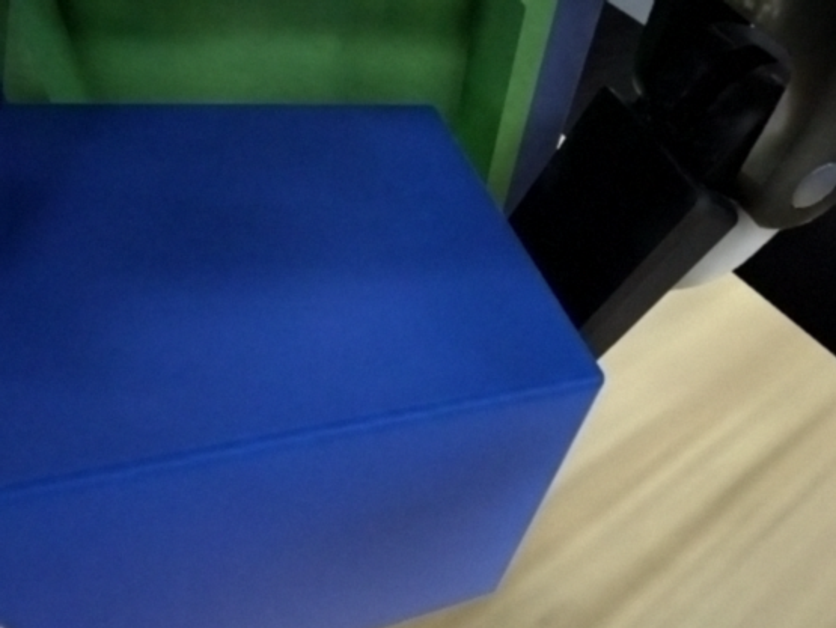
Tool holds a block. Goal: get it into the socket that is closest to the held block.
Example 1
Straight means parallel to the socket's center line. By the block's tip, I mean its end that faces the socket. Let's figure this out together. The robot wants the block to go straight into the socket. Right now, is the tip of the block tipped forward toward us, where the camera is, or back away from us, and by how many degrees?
Back away from us, 4 degrees.
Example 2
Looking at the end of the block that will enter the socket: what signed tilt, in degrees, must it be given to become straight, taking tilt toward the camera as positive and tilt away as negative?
4°
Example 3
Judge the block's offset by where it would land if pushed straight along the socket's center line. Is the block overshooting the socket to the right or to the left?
left
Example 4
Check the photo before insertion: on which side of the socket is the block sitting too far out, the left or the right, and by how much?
The left, 8.7 mm
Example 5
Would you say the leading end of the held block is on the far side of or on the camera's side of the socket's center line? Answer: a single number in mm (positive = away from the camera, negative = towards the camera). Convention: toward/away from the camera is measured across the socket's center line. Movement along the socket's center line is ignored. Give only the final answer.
9.7
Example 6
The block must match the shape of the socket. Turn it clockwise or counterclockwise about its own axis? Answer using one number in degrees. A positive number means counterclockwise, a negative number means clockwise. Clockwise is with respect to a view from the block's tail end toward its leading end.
1
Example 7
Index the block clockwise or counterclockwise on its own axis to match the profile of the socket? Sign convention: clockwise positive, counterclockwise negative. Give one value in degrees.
-1
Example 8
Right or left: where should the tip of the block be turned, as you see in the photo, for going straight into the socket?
right
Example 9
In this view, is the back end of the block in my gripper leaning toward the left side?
No
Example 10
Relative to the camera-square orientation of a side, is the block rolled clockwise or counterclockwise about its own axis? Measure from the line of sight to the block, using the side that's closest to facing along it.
clockwise
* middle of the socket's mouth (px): [309, 192]
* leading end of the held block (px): [260, 262]
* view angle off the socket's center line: 38°
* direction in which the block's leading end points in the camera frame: [-0.35, -0.73, 0.58]
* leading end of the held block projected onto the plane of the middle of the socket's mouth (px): [258, 246]
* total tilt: 5°
